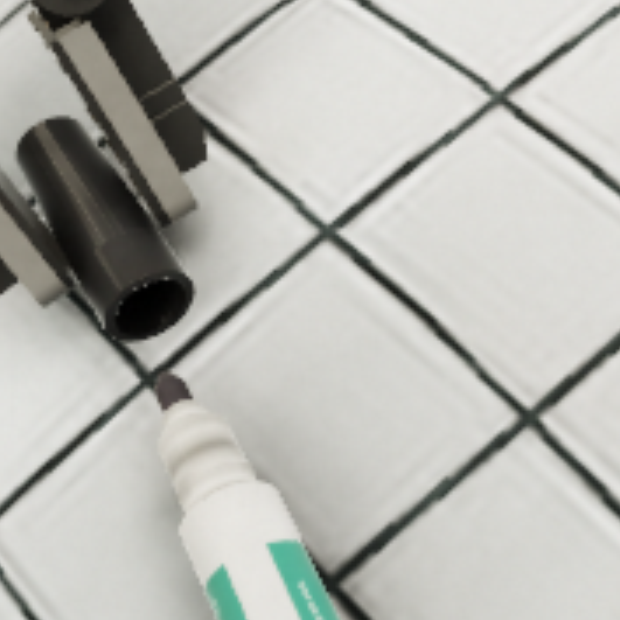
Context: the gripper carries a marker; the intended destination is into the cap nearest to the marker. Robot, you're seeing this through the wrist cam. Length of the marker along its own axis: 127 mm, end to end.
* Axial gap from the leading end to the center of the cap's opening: 14 mm
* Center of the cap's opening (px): (150,308)

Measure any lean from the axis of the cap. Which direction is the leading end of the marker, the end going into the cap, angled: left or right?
right

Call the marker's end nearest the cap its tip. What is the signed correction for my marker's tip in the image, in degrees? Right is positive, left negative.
-4°

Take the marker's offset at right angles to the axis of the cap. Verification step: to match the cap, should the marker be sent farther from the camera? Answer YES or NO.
YES
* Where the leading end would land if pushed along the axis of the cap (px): (126,311)
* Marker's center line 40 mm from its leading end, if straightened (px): (286,587)
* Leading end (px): (162,372)

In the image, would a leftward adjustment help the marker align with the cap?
No
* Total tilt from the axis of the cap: 4°
